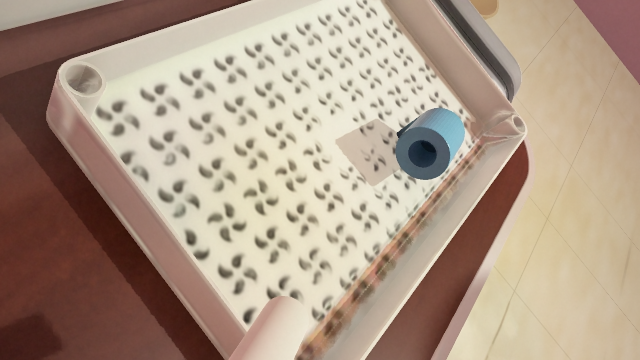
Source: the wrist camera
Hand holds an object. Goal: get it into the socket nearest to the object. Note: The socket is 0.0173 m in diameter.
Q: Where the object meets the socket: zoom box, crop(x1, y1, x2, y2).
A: crop(200, 30, 530, 360)
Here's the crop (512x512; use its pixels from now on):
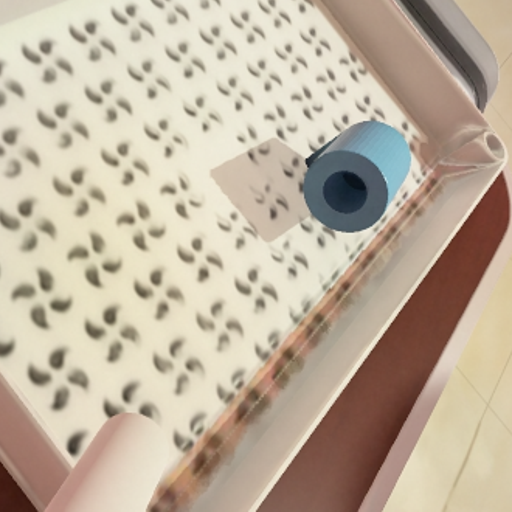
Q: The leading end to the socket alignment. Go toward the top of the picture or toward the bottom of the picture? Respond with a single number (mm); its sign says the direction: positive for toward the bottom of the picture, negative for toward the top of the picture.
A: 3.0
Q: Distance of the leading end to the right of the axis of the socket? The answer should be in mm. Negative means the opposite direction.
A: -0.4
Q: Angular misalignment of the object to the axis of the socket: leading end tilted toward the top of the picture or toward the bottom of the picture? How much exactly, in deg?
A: 11° down
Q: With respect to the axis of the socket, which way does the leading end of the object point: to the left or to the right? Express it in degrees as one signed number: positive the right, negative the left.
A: -13
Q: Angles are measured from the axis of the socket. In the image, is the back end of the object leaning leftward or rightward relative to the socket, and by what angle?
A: Rightward, 13°
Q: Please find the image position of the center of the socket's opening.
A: [344, 192]
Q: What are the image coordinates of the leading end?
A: [132, 447]
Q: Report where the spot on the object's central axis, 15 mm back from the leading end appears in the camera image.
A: [112, 483]
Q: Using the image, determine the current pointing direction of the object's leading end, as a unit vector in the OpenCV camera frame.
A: [0.19, -0.20, 0.96]
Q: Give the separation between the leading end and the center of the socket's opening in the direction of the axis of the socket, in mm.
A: 176.1
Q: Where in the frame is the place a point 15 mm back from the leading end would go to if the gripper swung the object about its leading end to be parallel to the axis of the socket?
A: [95, 493]
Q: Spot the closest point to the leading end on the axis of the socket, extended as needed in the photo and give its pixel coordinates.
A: [134, 460]
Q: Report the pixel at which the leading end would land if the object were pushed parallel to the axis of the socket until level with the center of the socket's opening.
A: [344, 184]
